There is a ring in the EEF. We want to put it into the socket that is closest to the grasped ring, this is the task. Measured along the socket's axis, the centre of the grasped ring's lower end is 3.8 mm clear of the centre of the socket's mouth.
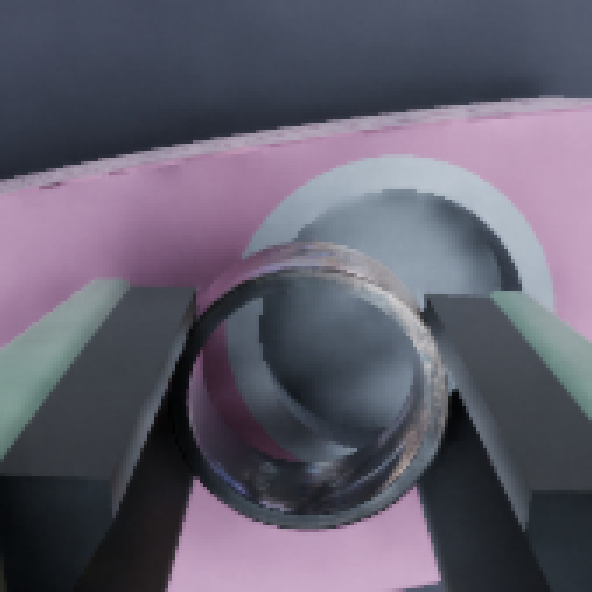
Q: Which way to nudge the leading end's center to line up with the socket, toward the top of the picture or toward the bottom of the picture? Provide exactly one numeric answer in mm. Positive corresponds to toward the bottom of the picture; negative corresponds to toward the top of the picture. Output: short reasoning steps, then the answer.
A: Leading end at [308, 364], socket at [397, 326]
Gap along the axis ≈ 3.8 mm
Pushed straight in, it lands at [304, 355]
Its miss has a component of 27.2 px toward the bottom of the picture
Scale that way ≈ 7.88 px/mm
Offset = 27.2 / 7.88 = 3.5 mm
=> -3.5
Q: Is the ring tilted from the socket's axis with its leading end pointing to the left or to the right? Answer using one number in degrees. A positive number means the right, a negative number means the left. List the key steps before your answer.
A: Leading end at [308, 364]
10 mm back along its center line: [309, 392]
If it were straight, that would be at [321, 391]
The difference has a component of 11.8 px to the left
At about 9.22 px/mm, that's 11.8 / 9.22 = 1.3 mm
Its tail end leans asin(1.3 / 10) = 7° that way, so its leading end points to the right
=> +7
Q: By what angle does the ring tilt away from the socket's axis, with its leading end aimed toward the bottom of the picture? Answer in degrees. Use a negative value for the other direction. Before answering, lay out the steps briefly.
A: Leading end at [308, 364]
10 mm back along its center line: [309, 392]
If it were straight, that would be at [321, 391]
The difference has a component of 0.7 px toward the bottom of the picture
At about 8.81 px/mm, that's 0.7 / 8.81 = 0.1 mm
Its tail end leans asin(0.1 / 10) = 1° that way, so its leading end points toward the top of the picture
=> -1
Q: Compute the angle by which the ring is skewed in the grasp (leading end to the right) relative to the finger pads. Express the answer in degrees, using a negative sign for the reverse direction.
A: 0
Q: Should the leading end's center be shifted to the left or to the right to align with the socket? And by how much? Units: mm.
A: right, 11.4 mm
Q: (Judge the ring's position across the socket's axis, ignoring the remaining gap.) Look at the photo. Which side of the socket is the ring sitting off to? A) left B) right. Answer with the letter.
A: A
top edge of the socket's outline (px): [402, 189]
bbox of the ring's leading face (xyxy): [183, 240, 432, 478]
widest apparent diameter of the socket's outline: 272 px
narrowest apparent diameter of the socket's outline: 256 px
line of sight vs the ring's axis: 18 degrees
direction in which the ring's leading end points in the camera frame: [0.04, -0.37, 0.93]
